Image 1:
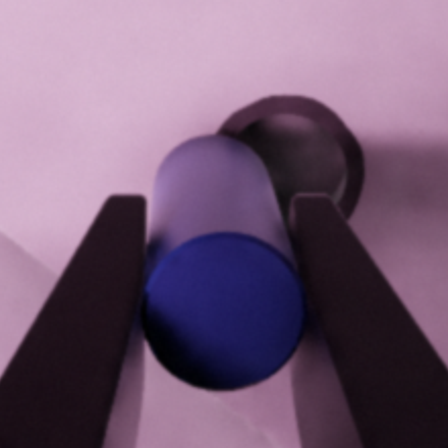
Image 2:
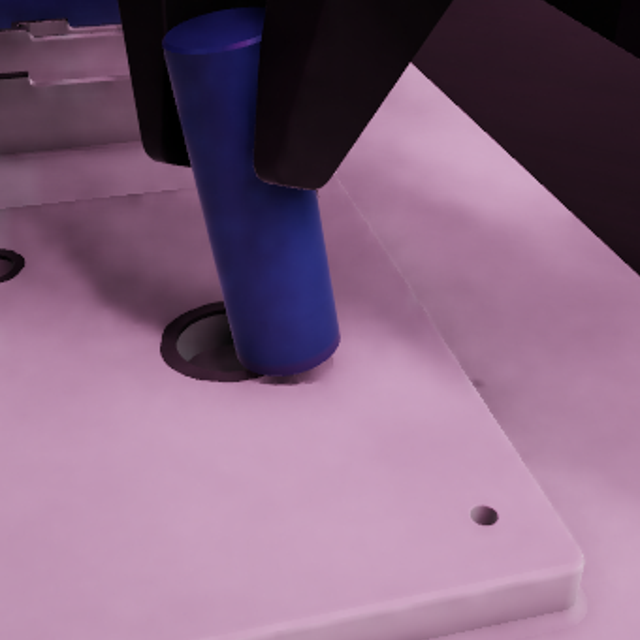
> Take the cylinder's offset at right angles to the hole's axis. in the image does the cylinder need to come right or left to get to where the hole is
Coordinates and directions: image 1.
right

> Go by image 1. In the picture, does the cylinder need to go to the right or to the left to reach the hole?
It needs to go to the right.

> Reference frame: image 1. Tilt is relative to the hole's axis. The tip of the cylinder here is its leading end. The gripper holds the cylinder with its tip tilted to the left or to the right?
The tip is tilted to the left.

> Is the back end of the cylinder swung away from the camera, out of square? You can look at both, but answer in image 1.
No

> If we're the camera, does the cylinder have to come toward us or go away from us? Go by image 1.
toward us
